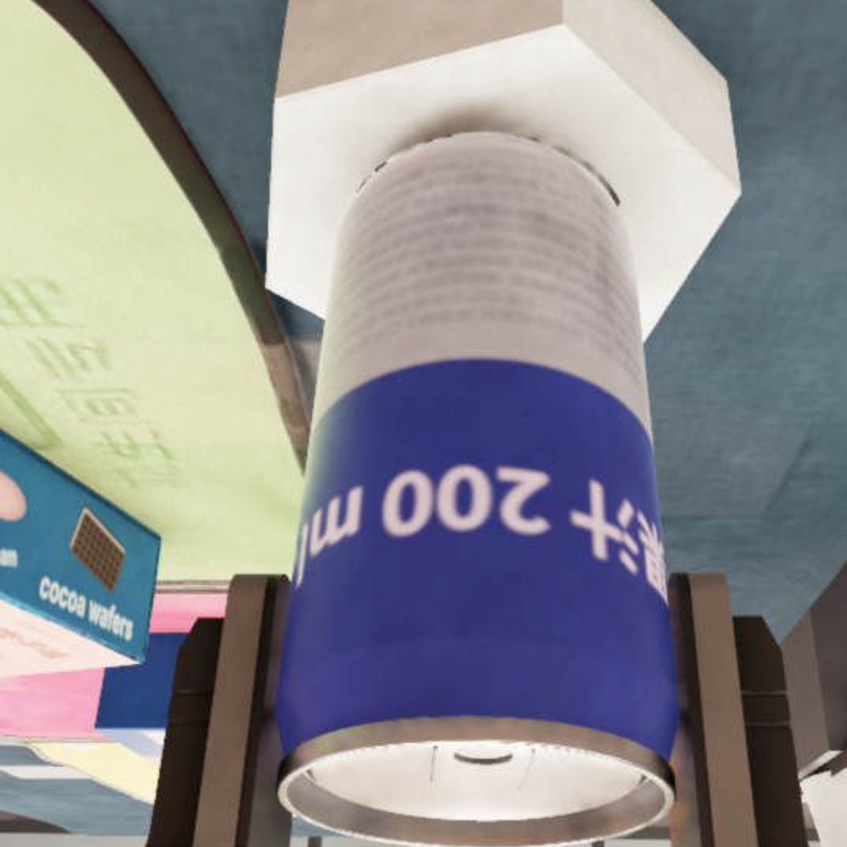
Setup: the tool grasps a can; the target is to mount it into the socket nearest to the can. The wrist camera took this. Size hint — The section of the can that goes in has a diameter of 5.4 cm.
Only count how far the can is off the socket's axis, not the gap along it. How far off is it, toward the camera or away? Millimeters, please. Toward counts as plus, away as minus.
+7.4 mm
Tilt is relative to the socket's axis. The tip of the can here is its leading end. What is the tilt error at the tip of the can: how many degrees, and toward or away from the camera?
6° away from the camera
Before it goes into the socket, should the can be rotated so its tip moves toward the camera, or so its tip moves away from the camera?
It should be rotated so its tip moves toward the camera.
